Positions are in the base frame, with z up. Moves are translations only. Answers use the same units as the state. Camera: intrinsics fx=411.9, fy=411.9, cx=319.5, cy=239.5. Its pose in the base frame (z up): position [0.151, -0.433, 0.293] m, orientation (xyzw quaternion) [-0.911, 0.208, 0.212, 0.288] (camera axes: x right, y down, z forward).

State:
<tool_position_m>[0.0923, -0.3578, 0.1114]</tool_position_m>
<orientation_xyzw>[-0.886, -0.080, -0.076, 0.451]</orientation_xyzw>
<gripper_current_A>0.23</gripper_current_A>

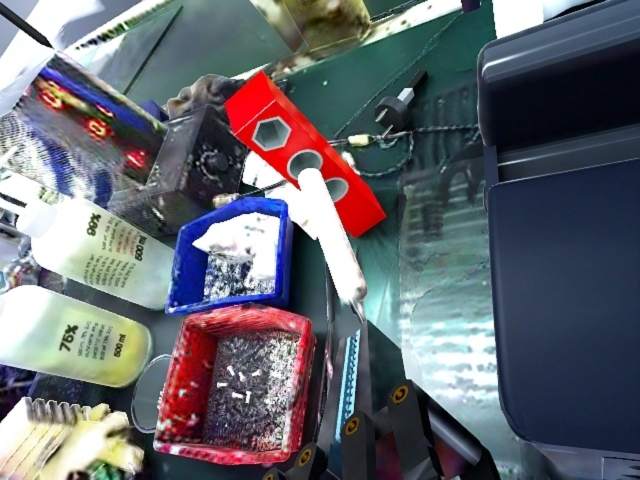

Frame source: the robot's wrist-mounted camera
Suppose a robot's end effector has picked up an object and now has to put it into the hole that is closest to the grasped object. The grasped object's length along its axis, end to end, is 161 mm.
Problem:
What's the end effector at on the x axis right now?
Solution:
0.0923
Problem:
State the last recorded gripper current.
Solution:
0.23 A
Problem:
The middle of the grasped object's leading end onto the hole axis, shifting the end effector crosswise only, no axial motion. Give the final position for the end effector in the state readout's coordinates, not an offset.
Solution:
[0.0935, -0.3577, 0.1139]
